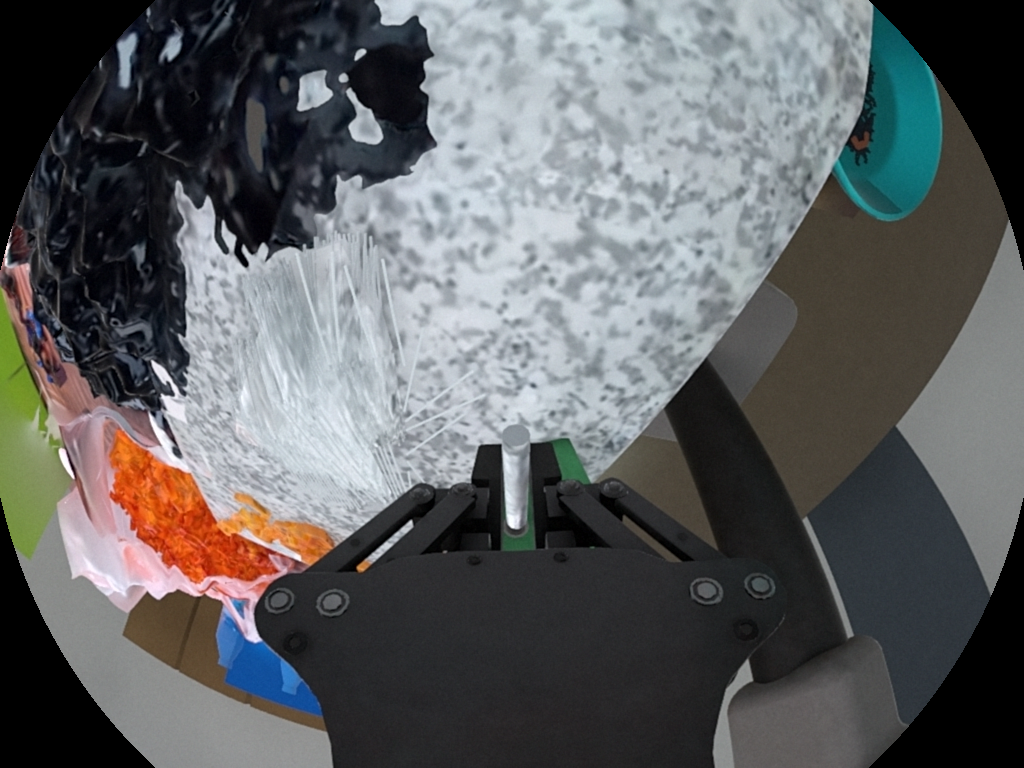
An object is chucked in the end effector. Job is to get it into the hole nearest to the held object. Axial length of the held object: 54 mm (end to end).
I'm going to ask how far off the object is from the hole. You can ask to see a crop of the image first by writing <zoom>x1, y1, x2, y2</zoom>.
<zoom>460, 450, 570, 560</zoom>
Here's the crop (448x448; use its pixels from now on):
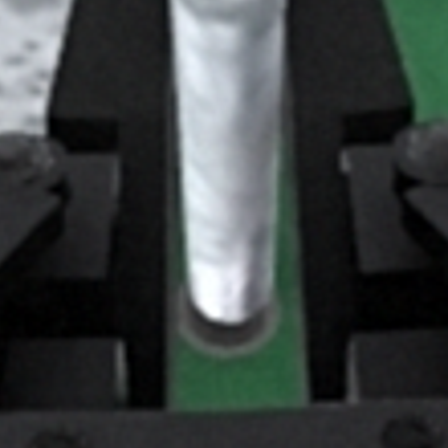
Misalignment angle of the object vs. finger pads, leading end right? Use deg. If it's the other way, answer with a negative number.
+1
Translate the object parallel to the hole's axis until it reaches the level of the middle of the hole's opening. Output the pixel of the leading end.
(231,327)
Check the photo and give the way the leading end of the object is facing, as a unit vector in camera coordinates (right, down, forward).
[0.01, 0.73, 0.68]
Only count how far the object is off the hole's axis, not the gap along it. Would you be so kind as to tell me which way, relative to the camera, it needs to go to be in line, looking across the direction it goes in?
Away from the camera
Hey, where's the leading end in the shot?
(231,285)
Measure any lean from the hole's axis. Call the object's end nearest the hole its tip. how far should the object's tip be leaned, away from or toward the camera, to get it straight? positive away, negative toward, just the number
-5°
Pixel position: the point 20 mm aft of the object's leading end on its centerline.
(230,187)
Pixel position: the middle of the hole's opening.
(227,310)
